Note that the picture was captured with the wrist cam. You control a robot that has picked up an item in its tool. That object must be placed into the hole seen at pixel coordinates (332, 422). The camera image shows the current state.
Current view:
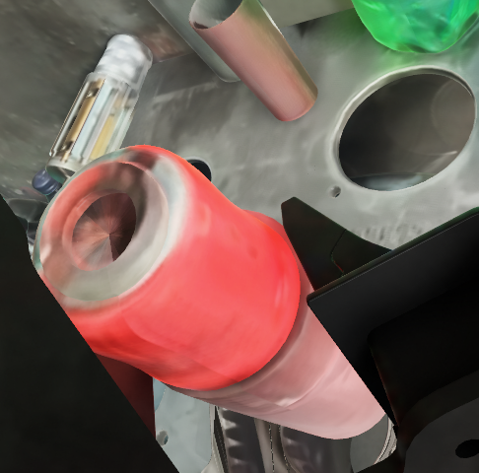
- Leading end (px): x=337, y=374
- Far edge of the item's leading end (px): x=287, y=349
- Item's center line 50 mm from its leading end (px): x=288, y=343
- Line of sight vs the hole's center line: 28.0°
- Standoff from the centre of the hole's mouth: 26 mm
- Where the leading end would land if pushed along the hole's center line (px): x=364, y=391
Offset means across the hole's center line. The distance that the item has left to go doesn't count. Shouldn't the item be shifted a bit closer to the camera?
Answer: No
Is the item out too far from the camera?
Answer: No
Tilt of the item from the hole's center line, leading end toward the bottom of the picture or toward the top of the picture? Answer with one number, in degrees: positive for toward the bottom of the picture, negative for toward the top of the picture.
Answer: -0.3
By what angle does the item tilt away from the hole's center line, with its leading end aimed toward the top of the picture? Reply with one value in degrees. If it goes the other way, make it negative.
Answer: 0.3
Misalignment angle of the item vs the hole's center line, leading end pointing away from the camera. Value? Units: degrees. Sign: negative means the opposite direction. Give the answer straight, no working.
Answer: 9.0
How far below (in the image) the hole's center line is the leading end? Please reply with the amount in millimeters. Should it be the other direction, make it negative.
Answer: -17
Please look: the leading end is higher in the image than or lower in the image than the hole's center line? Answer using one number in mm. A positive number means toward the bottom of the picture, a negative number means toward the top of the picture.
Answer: -17
